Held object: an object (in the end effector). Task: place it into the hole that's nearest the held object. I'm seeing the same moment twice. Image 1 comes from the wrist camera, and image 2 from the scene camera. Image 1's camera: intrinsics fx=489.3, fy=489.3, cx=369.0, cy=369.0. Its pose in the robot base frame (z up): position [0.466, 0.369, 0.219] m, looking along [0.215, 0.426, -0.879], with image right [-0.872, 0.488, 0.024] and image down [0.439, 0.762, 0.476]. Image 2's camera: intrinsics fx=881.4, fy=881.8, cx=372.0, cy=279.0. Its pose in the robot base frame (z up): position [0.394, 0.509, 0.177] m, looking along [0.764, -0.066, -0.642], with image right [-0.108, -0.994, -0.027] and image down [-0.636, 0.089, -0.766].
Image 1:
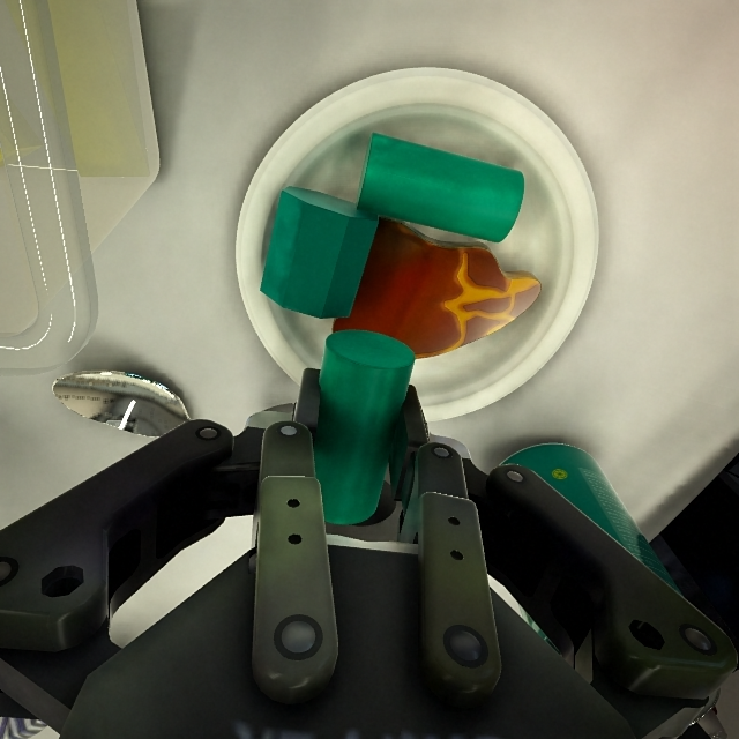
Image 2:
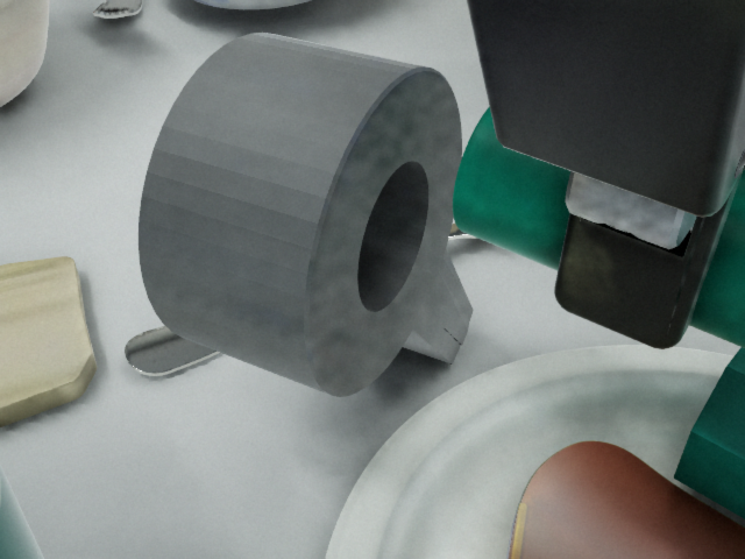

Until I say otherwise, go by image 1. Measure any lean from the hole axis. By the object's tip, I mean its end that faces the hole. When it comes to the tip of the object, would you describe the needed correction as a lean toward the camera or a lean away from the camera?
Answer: Away

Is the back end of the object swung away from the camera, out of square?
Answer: Yes

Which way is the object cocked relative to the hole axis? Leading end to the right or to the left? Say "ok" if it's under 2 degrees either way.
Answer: Left

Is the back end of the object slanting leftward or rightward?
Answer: It slants rightward.

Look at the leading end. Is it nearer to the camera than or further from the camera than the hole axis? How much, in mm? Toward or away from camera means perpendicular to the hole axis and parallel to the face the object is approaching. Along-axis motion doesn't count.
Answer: Nearer, 18.1 mm

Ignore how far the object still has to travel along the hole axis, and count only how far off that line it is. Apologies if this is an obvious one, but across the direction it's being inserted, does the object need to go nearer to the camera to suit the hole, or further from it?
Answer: further

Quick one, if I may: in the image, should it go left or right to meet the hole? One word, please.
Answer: right
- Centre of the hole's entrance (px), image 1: (358, 496)
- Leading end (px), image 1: (338, 496)
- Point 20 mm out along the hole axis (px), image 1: (362, 458)
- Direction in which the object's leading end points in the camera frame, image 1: [-0.19, 0.89, 0.42]
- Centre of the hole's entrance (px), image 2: (395, 237)
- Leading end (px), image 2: (489, 161)
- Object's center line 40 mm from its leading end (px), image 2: (695, 238)
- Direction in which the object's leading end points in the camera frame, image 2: [-0.83, -0.38, 0.41]
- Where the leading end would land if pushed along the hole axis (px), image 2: (413, 142)
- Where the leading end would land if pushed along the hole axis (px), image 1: (336, 529)
